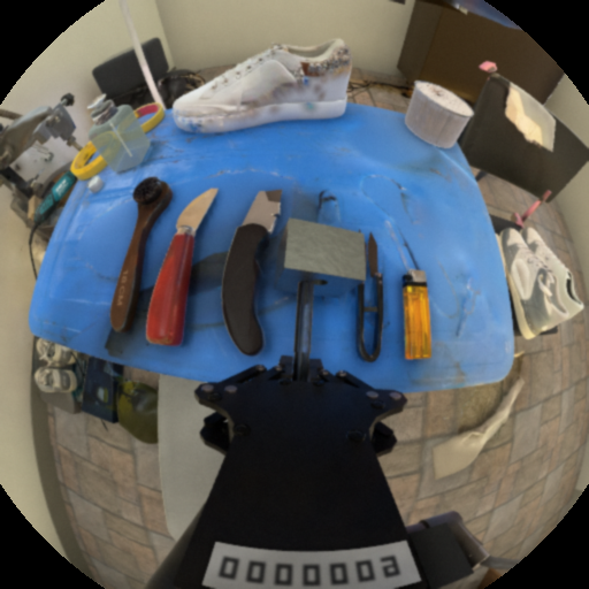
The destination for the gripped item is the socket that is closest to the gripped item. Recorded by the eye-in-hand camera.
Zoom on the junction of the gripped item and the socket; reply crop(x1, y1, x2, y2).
crop(250, 220, 370, 340)
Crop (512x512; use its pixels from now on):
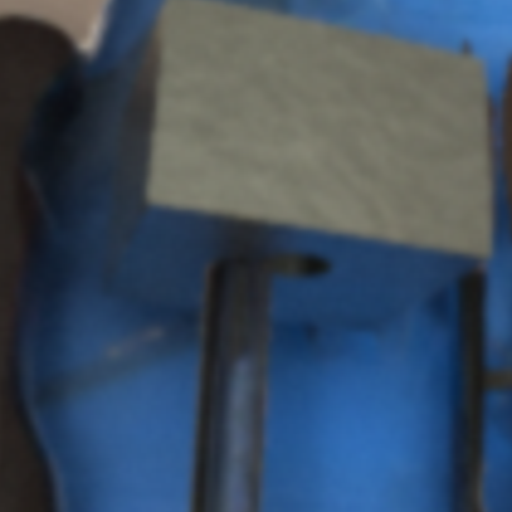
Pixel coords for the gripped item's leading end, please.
[239, 264]
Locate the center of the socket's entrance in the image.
[295, 265]
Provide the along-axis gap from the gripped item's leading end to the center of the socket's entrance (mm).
1.3 mm
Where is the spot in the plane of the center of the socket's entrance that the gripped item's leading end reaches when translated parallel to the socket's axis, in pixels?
[239, 257]
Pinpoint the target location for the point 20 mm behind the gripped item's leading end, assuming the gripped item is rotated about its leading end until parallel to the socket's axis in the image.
[231, 381]
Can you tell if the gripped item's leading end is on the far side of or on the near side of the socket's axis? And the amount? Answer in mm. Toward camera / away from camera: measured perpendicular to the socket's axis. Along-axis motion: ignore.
Can't tell exactly from this view: somewhere between 7.0 mm to the near side and 4.0 mm to the far side. I'd look again from closer, or from another side.
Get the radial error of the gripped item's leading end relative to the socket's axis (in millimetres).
9.9 mm
